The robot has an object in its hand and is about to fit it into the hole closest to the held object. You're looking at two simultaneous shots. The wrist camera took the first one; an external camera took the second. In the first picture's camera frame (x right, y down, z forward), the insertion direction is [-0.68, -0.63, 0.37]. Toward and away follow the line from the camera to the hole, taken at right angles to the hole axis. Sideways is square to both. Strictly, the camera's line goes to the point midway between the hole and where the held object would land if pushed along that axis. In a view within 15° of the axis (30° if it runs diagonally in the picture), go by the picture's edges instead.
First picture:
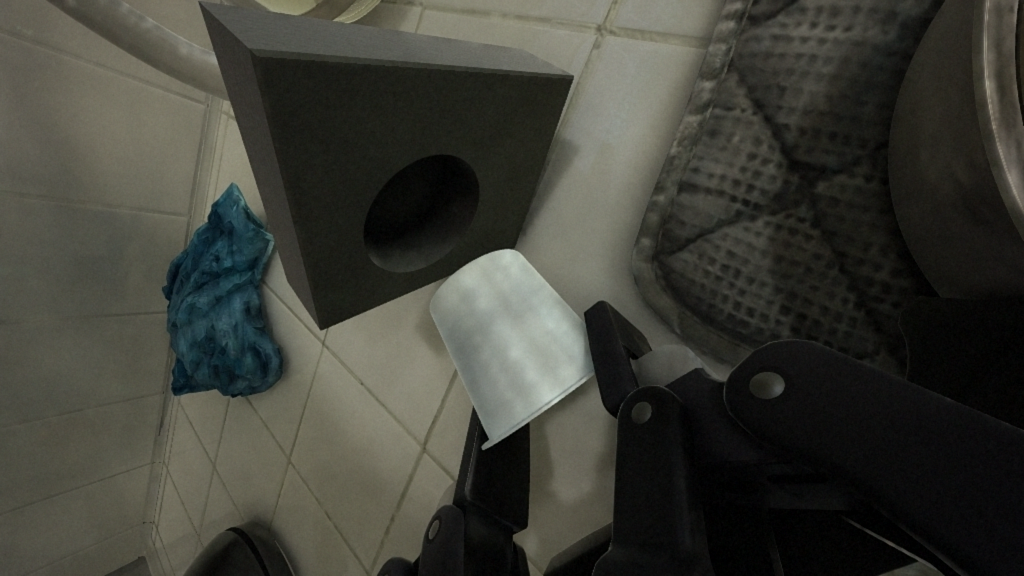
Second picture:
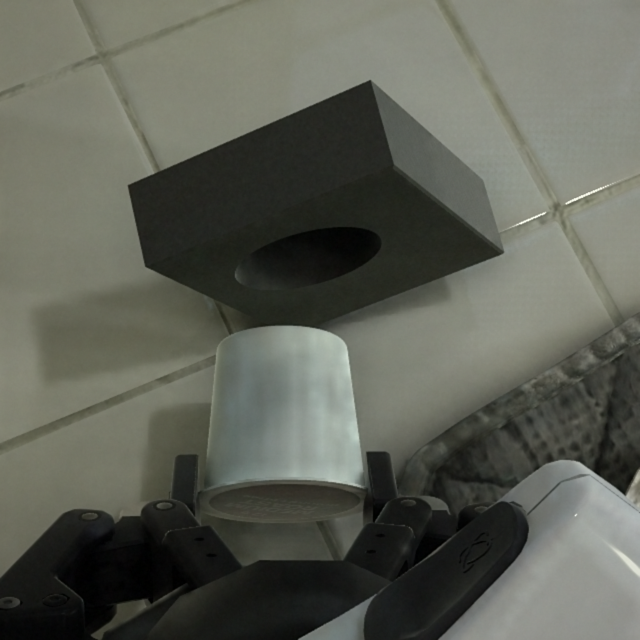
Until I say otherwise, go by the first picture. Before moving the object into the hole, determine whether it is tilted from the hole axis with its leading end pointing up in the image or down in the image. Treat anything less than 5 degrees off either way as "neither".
up
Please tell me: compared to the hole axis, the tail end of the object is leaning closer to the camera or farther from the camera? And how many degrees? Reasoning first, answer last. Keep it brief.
If it were straight, the object would be seen about 63° from end-on
It's seen about 68° from end-on
Its tail end leans 68 - 63 = 5° farther from the camera, so its leading end points closer to the camera
Answer: farther, 5 degrees
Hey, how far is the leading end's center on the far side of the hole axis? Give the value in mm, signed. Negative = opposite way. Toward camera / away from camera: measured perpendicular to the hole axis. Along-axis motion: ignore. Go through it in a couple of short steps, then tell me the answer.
The first picture: leading end at [476, 282], hole at [428, 219]
The second picture: leading end at [281, 345], hole at [308, 259]
Let g be the gap along the axis, d the offset away from the first picture's camera, and s the offset downward in the first picture
s ≈ 4.1 mm
In the first picture it looks 25.4 mm out along the axis: 0.76 g + 0.65 d - 0.02 s = 25.4
In the second picture it looks -13.0 mm across the axis (right is positive): -0.5 d - 0.86 s = -13.0
Solving: g = 17.3 mm, d = 18.9 mm
Answer: +18.9
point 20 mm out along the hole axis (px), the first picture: [469, 258]
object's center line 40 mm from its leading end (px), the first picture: [544, 384]
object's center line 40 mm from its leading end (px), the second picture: [283, 485]
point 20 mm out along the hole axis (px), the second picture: [325, 326]
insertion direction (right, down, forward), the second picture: [-0.23, -0.92, 0.32]
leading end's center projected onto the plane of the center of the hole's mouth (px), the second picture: [268, 288]
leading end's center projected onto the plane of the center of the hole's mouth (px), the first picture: [445, 252]
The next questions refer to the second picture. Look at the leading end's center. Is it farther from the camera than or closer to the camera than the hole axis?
farther
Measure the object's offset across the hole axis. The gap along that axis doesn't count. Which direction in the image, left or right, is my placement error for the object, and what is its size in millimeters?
Left, 12.8 mm
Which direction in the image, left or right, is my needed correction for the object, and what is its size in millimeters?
Right, 12.8 mm
